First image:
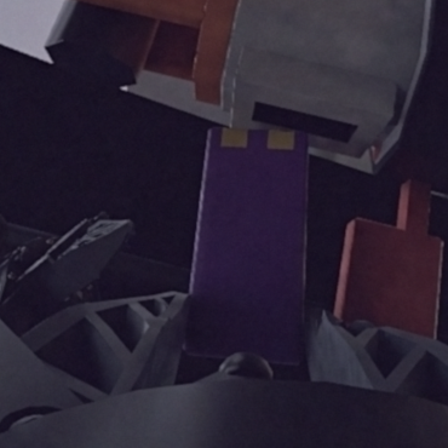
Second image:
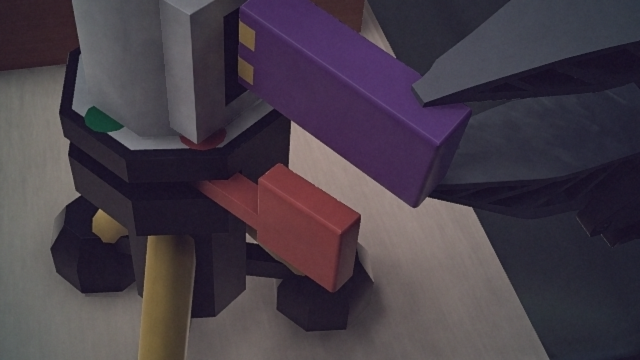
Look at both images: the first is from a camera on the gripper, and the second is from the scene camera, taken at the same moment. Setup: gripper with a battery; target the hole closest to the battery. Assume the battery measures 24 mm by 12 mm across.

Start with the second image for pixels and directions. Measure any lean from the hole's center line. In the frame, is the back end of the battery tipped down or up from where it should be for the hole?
down
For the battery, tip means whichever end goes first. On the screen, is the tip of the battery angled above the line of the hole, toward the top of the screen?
Yes
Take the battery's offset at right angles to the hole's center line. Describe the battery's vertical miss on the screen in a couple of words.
Too far up
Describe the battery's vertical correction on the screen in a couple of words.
Move it down
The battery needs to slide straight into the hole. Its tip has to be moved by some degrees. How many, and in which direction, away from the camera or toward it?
7 degrees, away from the camera.
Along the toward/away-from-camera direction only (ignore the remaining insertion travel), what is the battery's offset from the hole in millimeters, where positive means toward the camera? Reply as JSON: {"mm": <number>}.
{"mm": 8.6}
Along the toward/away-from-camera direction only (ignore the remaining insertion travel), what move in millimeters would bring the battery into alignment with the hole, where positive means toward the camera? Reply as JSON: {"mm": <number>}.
{"mm": -8.6}
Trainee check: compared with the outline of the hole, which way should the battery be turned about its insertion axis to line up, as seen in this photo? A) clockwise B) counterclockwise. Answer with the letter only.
A
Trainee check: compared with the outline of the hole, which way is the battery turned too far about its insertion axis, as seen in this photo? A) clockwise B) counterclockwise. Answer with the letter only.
B
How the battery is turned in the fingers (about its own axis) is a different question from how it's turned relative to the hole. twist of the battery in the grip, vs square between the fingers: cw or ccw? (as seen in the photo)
ccw
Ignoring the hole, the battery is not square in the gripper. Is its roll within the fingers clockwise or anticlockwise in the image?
Anticlockwise
